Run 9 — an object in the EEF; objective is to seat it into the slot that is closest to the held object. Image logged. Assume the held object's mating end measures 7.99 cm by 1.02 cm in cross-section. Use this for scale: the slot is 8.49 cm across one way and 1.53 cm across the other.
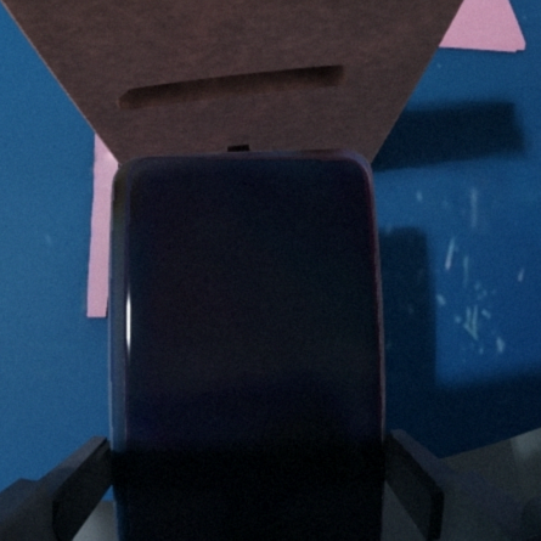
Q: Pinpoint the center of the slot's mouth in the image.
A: [232, 86]
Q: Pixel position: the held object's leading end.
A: [241, 152]
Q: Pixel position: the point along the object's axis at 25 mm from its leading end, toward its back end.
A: [243, 232]
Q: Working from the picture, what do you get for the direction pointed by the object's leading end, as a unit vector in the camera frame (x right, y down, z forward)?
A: [-0.02, -0.96, 0.29]
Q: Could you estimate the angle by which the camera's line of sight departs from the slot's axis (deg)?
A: 60
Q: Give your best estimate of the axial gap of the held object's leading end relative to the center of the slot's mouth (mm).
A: 30.7
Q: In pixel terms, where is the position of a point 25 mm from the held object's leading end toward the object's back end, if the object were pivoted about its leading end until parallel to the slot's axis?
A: [250, 232]
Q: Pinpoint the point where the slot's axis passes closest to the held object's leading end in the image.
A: [241, 167]
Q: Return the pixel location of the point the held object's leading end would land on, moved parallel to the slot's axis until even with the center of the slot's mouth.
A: [231, 66]
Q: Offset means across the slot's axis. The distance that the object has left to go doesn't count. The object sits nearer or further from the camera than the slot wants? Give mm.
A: Nearer, 13.0 mm.
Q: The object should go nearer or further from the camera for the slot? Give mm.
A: Further, 13.0 mm.
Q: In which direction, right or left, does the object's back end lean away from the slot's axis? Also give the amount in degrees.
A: 5° left
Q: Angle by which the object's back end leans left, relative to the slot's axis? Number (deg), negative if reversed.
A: 5
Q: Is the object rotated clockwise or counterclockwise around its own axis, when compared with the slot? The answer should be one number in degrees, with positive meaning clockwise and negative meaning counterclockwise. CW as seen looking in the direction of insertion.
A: 1
